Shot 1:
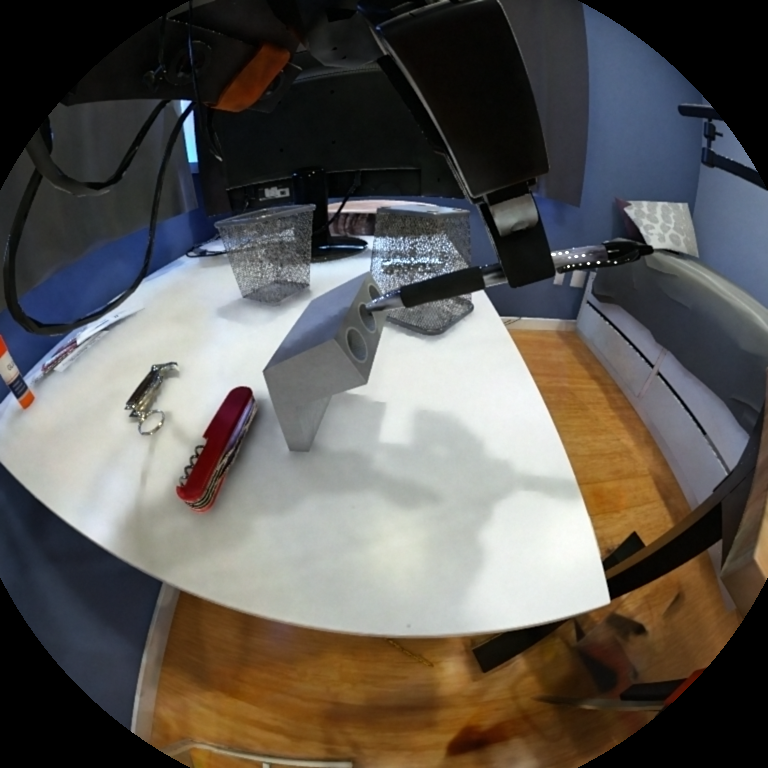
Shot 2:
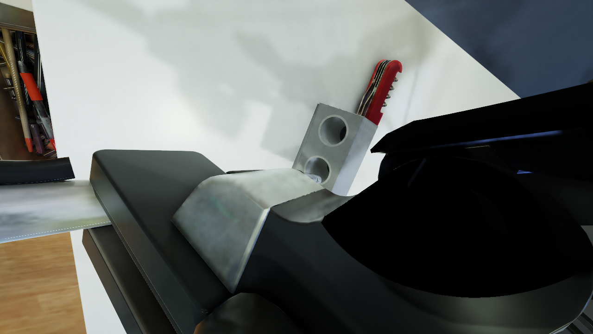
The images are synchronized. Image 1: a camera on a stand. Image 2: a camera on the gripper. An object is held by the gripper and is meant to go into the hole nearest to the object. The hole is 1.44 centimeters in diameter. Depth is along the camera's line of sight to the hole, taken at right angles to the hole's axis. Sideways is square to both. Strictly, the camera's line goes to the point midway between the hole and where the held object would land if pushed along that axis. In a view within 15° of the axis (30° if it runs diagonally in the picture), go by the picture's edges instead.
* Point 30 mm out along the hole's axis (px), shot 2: x=287, y=176

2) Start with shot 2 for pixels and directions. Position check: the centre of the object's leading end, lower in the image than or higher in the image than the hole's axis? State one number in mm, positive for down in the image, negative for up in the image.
5
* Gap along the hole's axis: 1 mm
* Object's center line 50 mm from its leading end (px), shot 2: x=246, y=186
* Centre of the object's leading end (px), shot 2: x=318, y=179

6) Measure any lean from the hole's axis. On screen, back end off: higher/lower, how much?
Higher, 4.9°

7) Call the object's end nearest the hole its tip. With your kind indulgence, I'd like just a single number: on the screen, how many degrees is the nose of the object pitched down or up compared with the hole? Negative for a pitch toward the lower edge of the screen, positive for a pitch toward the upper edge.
-4.9°
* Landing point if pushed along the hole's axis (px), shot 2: x=318, y=179
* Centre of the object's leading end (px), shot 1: x=367, y=308

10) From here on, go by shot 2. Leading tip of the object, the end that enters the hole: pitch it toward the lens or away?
Away

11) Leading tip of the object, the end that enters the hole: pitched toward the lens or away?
Toward the lens
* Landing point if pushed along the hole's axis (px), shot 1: x=366, y=308
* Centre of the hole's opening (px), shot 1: x=367, y=317
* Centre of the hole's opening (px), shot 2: x=317, y=170
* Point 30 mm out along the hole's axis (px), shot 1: x=423, y=294

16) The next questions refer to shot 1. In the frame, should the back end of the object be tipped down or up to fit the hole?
up
